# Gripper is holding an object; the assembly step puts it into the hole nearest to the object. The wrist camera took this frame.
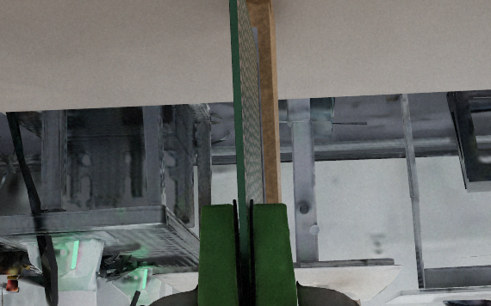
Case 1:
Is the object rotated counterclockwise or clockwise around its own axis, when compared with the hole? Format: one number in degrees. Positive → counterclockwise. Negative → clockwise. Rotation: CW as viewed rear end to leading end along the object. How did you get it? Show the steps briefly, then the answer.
Across its leading end, its midline runs from [254, 47] to [263, 264]
Matched to the hole, that would run from [253, 47] to [264, 264]
So it's rolled about 0°
Answer: 0
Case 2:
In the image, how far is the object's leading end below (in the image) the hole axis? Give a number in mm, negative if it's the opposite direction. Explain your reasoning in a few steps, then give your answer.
Leading end at [258, 156], hole at [257, 165]
Gap along the axis ≈ 5.4 mm
Pushed straight in, it lands at [259, 155]
Its miss has a component of 10.1 px up in the image
Scale that way ≈ 2.66 px/mm
Offset = 10.1 / 2.66 = 3.8 mm
Answer: -3.8
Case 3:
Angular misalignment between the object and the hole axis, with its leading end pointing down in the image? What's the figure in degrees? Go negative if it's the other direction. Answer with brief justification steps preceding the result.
Leading end at [258, 156]
50 mm back along its center line: [253, 154]
If it were straight, that would be at [252, 164]
The difference has a component of 9.8 px up in the image
At about 3.35 px/mm, that's 9.8 / 3.35 = 2.9 mm
Its rear end leans asin(2.9 / 50) = 3° that way, so its leading end points down in the image
Answer: 3
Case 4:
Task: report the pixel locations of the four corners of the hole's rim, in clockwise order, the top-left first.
[246, 55], [257, 54], [268, 274], [257, 274]
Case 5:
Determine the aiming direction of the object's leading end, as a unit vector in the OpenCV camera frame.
[0.07, -0.02, 1.00]
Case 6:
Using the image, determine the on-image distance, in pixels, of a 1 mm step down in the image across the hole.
2.7
